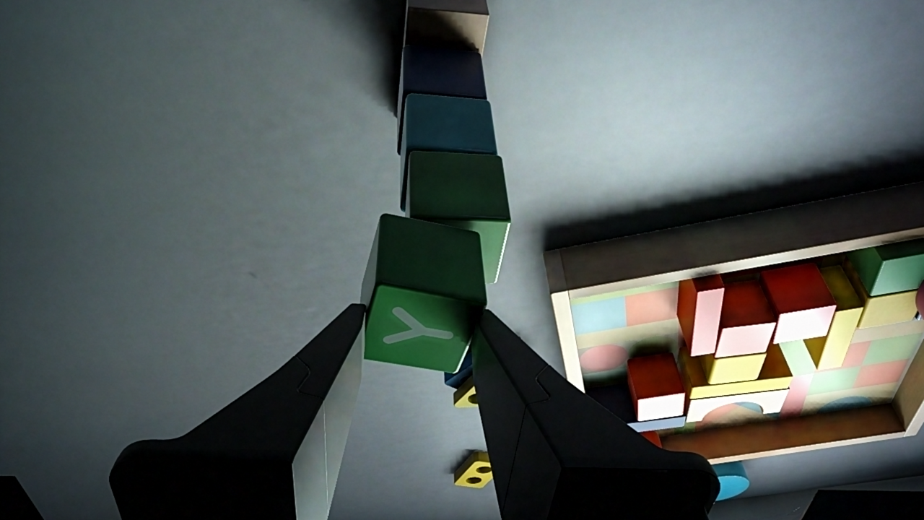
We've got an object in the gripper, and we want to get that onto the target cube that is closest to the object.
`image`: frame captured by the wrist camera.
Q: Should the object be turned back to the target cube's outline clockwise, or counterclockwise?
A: counterclockwise
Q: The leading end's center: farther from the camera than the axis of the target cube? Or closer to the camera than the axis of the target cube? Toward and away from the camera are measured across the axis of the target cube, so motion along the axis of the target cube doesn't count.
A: closer
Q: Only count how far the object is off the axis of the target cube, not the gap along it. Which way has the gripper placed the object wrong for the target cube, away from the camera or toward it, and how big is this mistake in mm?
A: Toward the camera, 1 mm.
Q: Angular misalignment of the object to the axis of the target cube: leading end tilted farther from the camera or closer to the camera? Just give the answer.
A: farther
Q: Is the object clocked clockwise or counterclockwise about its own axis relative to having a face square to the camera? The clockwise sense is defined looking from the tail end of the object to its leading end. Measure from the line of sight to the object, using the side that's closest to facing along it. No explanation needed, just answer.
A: clockwise
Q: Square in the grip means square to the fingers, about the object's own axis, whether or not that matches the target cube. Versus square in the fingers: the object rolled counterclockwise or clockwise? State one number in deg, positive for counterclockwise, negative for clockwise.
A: -11
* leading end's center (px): (419, 259)
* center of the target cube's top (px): (456, 252)
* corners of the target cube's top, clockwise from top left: (409, 215), (513, 219), (497, 285), (404, 283)
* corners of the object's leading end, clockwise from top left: (381, 210), (481, 230), (453, 302), (360, 285)
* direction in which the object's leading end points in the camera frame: [-0.05, -0.65, 0.76]
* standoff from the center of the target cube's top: 3 mm
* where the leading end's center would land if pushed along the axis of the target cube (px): (419, 252)
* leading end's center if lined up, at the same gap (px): (456, 259)
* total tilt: 8°
